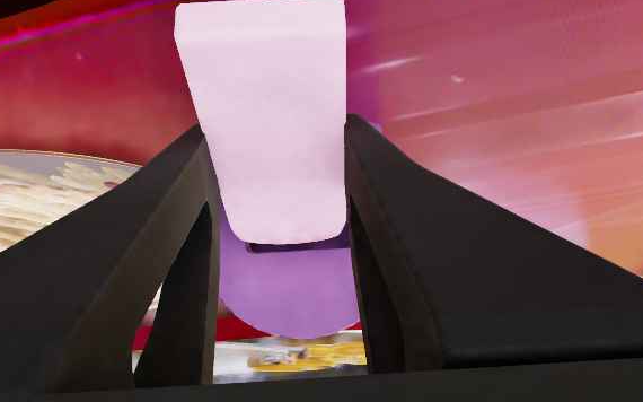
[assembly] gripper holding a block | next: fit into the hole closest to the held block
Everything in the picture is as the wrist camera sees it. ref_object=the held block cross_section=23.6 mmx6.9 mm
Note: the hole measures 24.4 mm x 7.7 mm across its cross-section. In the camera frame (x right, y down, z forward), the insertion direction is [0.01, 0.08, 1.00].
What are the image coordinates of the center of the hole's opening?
(301, 232)
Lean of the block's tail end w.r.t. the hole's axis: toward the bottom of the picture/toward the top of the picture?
up
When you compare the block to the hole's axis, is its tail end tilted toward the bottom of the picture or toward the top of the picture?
up
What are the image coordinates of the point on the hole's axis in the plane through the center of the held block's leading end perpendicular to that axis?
(301, 232)
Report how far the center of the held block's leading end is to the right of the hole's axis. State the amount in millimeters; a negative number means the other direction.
-2.3
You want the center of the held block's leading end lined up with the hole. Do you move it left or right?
right
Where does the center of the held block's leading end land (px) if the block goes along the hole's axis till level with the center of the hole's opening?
(290, 231)
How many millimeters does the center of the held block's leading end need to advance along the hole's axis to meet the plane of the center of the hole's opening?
Unclear when looking along the axis: about 0 to 9 mm. A side view would settle it.
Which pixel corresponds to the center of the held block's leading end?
(290, 231)
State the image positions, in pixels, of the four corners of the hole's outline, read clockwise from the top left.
(243, 218), (356, 211), (359, 247), (245, 254)
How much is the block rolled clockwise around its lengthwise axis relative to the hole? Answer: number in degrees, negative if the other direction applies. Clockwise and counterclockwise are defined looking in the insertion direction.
1
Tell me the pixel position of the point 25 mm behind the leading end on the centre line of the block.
(281, 170)
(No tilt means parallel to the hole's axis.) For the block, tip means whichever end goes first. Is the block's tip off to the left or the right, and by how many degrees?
The right, 3°
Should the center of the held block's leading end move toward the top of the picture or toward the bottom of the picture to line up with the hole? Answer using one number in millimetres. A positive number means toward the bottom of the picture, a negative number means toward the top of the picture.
0.2
